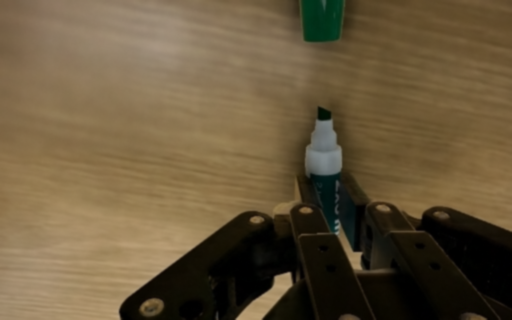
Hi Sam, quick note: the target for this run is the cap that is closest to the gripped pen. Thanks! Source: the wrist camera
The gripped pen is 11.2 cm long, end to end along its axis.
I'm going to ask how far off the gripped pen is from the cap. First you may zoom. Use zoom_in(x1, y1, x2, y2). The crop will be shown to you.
zoom_in(230, 0, 410, 180)
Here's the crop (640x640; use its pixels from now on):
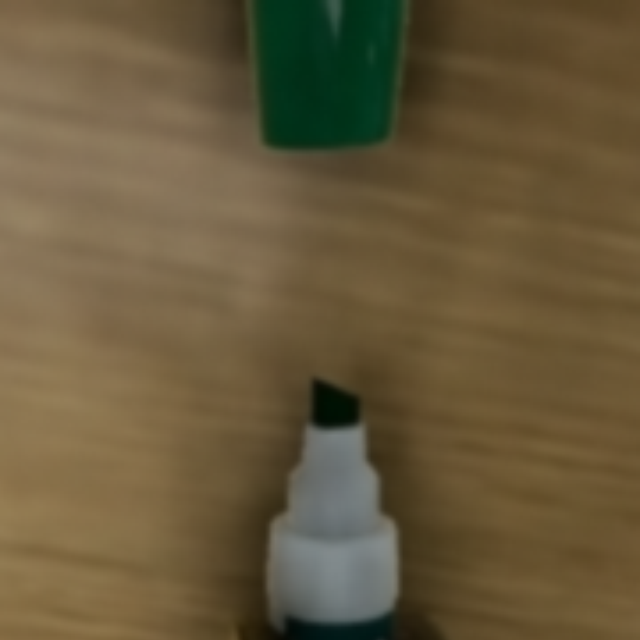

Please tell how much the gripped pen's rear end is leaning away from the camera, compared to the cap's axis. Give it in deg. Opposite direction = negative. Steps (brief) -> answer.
Leading end at (328, 377)
30 mm back along its center line: (324, 600)
If it were straight, that would be at (325, 592)
The difference has a component of 9.5 px nearer to the camera
At about 3.26 px/mm, that's 9.5 / 3.26 = 2.9 mm
Its rear end leans asin(2.9 / 30) = 6° that way, so its leading end points further from the camera
Answer: -6

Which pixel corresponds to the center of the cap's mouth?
(325, 142)

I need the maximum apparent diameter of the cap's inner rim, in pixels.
117 px

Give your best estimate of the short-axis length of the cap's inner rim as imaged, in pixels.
12 px

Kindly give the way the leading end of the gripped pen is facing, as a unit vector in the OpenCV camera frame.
[-0.05, -0.94, -0.33]

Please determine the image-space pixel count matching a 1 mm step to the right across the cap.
8.6

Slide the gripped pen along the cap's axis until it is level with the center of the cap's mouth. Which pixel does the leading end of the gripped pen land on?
(331, 144)
